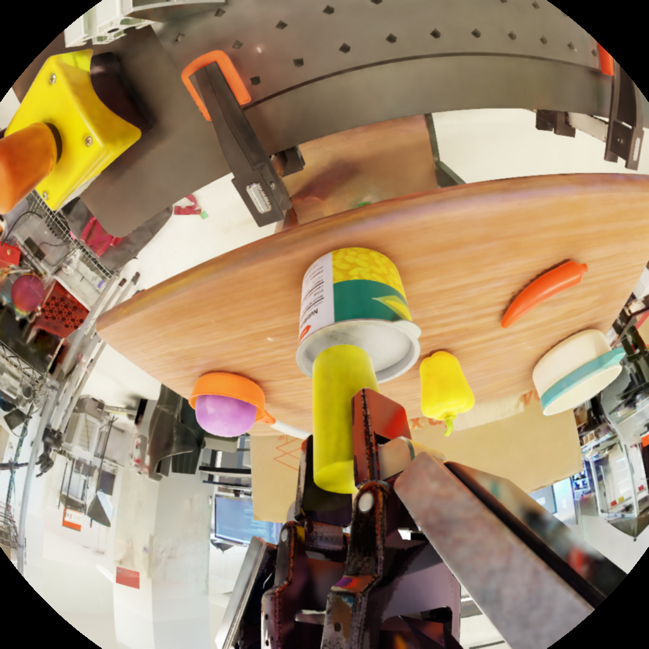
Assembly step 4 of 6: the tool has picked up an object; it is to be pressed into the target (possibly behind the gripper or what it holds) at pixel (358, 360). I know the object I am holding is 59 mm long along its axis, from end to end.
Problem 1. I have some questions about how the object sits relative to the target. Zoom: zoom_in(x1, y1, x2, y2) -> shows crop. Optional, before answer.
zoom_in(150, 160, 450, 460)
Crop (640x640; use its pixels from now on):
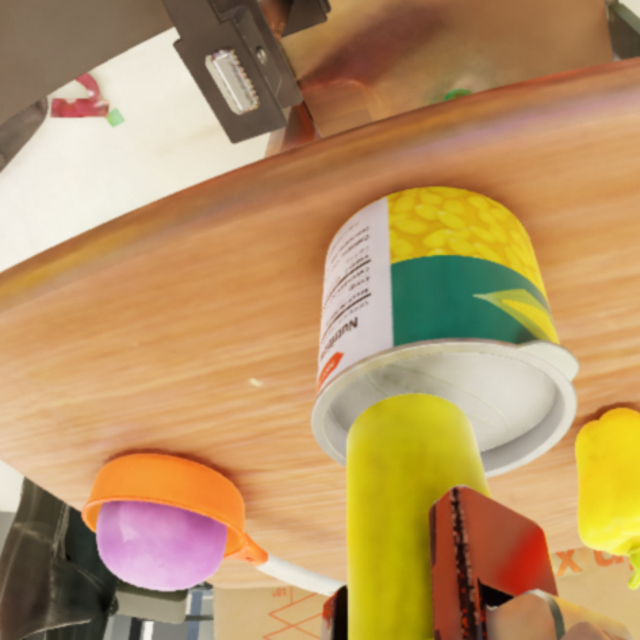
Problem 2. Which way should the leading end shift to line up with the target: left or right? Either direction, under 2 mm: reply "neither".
Right
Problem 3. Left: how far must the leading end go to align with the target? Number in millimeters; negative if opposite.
-8.6
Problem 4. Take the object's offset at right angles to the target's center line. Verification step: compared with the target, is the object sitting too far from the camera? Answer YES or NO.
NO
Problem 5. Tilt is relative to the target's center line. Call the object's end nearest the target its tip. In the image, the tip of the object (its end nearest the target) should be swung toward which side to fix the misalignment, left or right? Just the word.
right
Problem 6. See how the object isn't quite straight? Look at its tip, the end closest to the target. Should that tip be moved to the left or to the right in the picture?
Right
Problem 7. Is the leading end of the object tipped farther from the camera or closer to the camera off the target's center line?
Farther
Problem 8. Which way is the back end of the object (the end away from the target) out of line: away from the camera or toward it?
Toward it
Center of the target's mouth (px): (445, 427)
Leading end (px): (410, 443)
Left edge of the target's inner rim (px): (326, 435)
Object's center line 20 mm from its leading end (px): (418, 507)
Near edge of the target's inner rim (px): (443, 353)
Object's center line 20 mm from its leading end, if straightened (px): (414, 523)
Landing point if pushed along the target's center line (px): (409, 418)
